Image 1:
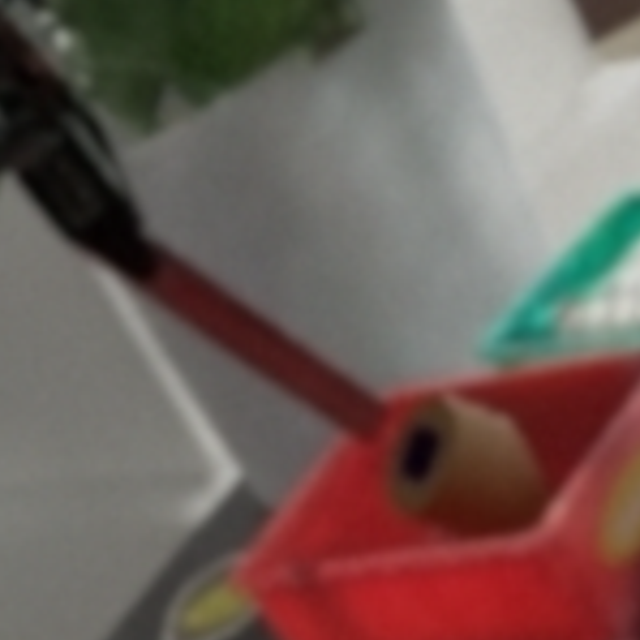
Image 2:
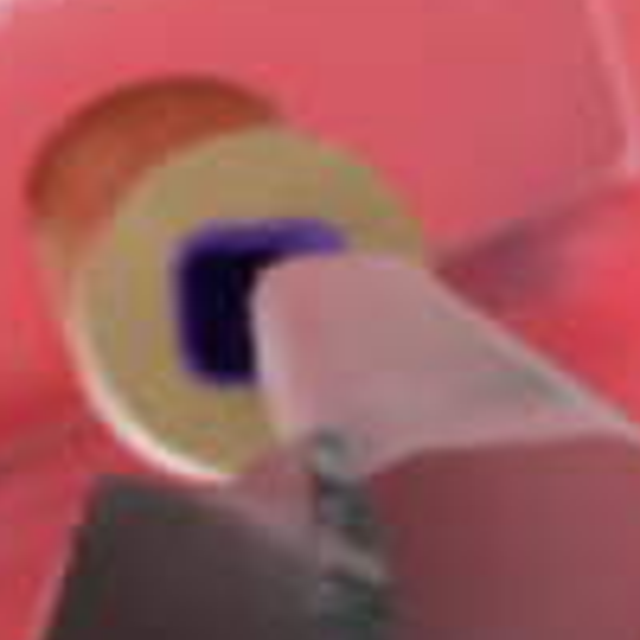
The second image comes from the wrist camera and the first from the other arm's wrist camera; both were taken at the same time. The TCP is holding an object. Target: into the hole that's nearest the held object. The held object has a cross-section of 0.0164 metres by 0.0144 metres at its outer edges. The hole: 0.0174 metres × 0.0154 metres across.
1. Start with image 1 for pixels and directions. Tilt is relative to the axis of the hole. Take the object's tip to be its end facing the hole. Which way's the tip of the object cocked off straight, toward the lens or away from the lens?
Away
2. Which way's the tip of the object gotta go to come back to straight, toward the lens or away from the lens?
Toward
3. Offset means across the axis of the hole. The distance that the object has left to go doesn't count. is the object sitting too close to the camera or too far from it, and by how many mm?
too far from the camera, 3.8 mm
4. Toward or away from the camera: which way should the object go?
Toward the camera
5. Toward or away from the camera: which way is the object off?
Away from the camera
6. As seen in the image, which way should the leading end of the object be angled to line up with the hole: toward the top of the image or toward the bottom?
top
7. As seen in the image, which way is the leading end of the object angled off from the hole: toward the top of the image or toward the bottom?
bottom
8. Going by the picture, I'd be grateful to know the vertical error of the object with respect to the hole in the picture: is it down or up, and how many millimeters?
Up, 4.0 mm
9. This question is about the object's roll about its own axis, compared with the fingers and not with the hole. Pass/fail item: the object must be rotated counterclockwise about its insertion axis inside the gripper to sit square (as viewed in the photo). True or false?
False
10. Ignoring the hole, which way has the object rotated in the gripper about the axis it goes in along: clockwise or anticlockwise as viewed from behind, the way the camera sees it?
anticlockwise
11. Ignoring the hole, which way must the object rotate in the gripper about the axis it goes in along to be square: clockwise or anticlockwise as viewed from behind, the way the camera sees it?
clockwise
